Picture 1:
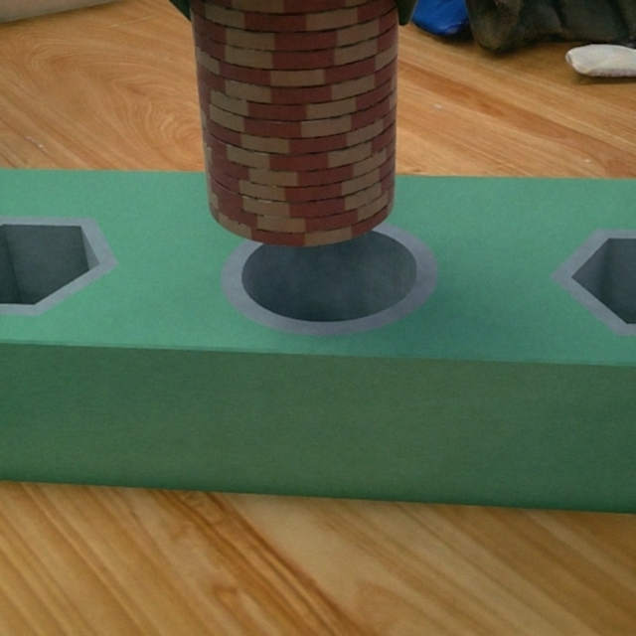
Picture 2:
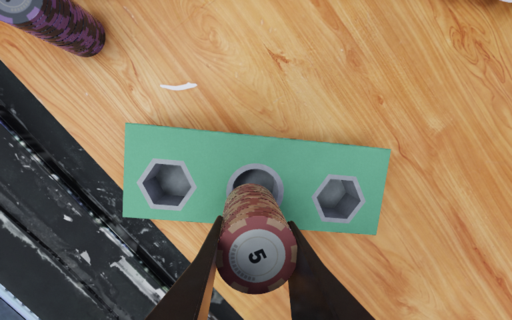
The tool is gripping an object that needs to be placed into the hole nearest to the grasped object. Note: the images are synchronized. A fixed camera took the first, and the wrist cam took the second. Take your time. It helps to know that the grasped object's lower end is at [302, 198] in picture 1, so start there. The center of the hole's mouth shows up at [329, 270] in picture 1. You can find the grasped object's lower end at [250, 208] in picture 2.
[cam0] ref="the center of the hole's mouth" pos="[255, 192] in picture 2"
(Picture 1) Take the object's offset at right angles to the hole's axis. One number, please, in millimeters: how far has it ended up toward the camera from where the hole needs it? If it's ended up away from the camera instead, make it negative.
+6.3 mm
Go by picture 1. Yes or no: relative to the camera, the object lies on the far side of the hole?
No
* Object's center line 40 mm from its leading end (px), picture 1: [295, 12]
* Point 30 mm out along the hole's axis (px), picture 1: [324, 150]
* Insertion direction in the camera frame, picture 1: [0.04, 0.82, 0.58]
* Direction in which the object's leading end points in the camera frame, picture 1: [0.02, 0.82, 0.57]
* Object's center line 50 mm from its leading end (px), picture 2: [254, 239]
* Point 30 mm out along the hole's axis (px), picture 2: [257, 203]
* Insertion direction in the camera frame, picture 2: [-0.06, -0.13, 0.99]
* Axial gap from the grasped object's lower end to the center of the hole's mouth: 22.2 mm
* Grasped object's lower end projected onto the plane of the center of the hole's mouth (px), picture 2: [249, 199]
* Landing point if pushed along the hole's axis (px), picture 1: [307, 286]
